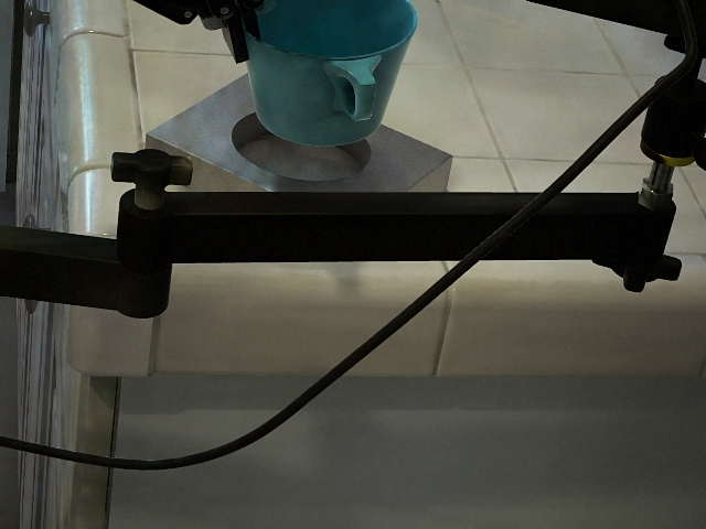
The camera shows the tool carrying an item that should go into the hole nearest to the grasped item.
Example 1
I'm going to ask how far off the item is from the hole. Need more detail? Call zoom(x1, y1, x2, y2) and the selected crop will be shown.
zoom(140, 0, 430, 290)
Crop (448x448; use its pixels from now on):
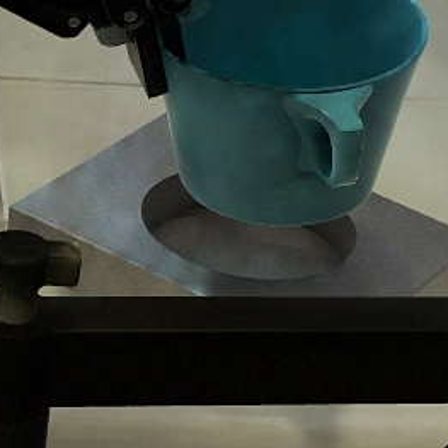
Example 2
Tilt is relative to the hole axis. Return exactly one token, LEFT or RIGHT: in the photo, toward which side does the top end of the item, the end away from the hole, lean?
LEFT
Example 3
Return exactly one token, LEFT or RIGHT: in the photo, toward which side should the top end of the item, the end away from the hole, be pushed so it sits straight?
RIGHT
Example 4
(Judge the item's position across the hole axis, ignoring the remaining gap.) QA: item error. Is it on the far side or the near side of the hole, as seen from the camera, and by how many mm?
Near side, 9.4 mm
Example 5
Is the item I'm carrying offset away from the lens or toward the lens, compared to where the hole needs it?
It's offset toward the lens.
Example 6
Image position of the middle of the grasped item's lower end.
(276, 180)
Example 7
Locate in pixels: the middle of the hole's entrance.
(249, 221)
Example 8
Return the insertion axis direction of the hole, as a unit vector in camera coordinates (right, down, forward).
[-0.14, 0.81, 0.56]
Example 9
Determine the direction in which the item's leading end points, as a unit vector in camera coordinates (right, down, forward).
[-0.06, 0.81, 0.58]
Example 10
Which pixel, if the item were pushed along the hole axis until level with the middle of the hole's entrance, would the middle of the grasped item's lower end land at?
(267, 237)
